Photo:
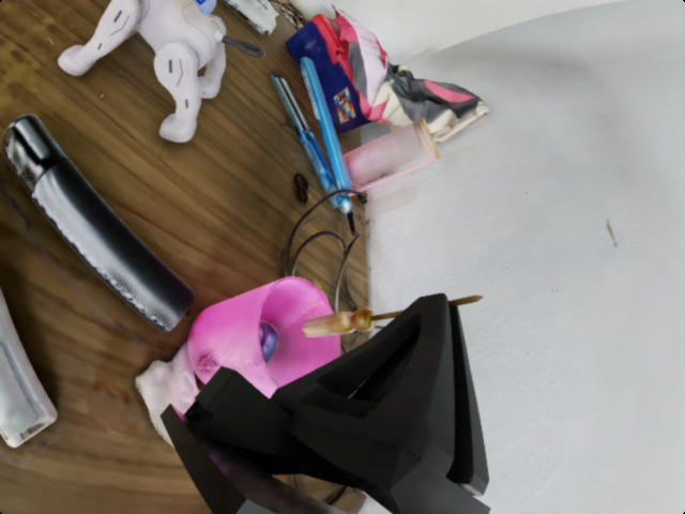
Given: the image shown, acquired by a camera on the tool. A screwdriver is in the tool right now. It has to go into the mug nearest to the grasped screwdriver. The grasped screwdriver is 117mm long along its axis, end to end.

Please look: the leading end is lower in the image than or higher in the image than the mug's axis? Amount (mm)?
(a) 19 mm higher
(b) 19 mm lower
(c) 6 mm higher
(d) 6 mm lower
c
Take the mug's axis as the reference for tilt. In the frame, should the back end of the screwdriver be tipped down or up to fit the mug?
up
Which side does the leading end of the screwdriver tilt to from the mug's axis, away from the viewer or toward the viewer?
Away
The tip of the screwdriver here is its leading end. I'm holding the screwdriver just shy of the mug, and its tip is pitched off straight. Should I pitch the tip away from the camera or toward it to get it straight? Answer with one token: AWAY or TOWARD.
TOWARD
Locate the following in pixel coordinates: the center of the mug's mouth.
[305, 337]
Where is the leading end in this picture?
[307, 328]
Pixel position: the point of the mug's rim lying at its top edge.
[295, 278]
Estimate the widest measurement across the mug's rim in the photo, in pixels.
120 px
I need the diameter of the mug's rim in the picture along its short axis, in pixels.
78 px
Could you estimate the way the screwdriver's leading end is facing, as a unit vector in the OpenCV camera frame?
[-0.67, 0.26, 0.69]
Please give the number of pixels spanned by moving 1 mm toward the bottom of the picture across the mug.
1.5
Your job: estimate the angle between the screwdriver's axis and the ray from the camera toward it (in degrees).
36 degrees
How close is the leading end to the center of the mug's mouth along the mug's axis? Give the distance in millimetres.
3 mm
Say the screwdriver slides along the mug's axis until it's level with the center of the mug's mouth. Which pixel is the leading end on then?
[303, 328]
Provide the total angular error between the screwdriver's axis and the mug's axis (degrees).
15 degrees
